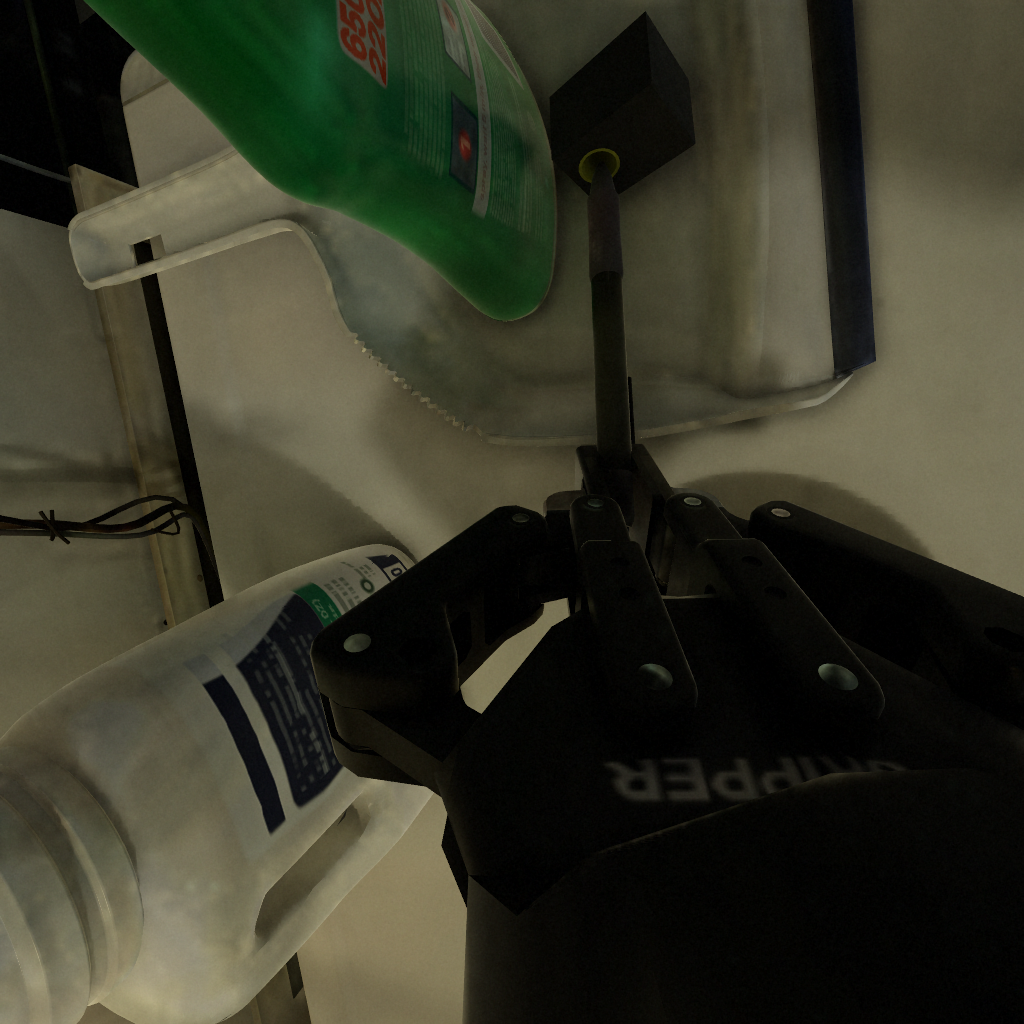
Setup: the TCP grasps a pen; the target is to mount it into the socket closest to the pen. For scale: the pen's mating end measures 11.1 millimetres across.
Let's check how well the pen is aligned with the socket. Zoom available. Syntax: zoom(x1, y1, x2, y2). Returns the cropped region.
zoom(500, 100, 680, 280)
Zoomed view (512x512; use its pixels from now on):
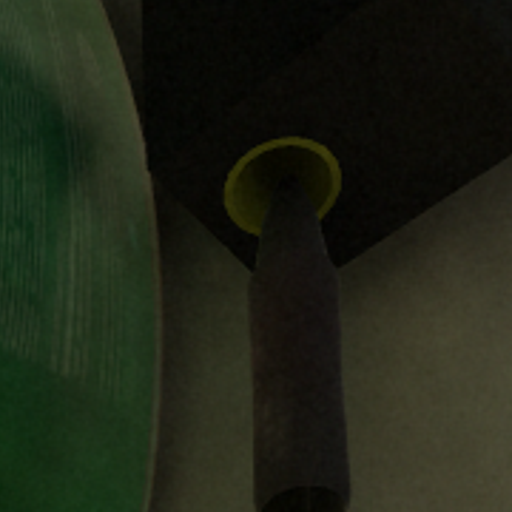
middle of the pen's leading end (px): (287,183)
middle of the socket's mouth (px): (282,189)
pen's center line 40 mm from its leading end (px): (300,457)
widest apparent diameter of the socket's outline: 102 px
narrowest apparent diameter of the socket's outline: 80 px
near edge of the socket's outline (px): (279,146)
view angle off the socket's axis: 45°
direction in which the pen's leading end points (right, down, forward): [0.01, -0.97, 0.26]
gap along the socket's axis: 0.0018 m
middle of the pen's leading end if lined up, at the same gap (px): (282,200)
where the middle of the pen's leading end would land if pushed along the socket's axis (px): (287,171)

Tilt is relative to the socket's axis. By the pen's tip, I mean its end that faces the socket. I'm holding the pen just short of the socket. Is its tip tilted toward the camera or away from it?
Away from the camera.

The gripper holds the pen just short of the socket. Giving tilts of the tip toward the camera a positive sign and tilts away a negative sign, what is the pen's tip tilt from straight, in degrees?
-2°

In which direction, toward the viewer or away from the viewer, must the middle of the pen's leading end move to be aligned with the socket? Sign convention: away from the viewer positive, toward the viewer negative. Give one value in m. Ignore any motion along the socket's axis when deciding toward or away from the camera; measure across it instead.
0.0024
